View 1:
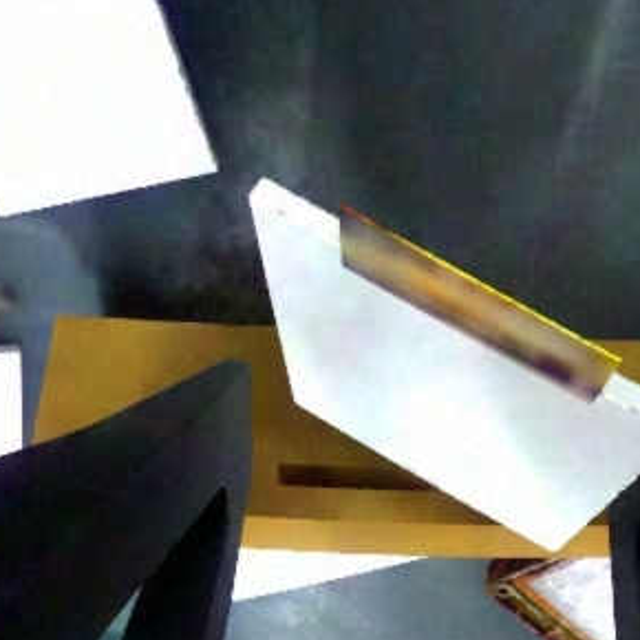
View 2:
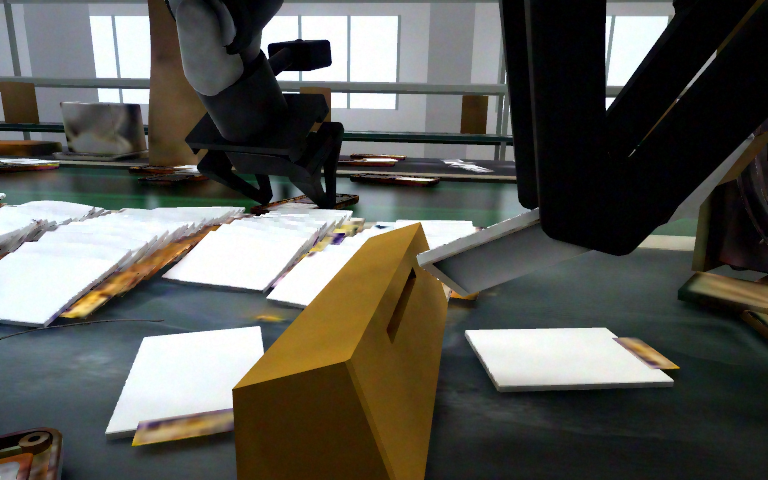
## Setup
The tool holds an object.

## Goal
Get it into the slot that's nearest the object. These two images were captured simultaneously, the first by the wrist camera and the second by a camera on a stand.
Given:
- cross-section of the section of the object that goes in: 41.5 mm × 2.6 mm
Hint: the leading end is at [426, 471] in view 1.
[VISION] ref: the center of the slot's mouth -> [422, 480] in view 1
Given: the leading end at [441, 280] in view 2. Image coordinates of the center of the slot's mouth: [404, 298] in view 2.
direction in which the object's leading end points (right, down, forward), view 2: [-0.89, 0.38, 0.25]
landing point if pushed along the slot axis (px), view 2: [401, 291]
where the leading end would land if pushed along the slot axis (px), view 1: [421, 492]
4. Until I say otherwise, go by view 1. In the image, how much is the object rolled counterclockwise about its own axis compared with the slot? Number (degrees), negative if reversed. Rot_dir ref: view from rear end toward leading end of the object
-30
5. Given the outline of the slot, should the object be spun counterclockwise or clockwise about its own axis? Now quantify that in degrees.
counterclockwise, 30°
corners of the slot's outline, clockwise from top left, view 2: [412, 266], [416, 277], [391, 345], [386, 329]
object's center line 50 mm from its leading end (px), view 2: [671, 191]
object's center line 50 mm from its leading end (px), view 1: [457, 346]
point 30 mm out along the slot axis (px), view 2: [534, 263]
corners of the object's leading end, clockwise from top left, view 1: [302, 388], [562, 539], [553, 554], [293, 402]
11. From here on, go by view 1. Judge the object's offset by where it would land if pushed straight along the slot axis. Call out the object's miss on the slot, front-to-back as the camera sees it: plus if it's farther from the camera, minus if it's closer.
-1.9 mm
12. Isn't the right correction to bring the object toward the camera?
No
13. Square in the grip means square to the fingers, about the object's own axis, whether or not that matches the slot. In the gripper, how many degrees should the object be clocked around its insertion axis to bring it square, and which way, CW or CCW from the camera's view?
27° CCW
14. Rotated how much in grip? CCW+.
-27°
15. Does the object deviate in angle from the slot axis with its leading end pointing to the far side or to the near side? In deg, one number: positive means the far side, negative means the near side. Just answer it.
+6
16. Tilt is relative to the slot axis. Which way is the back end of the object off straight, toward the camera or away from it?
Toward the camera, by 6°.
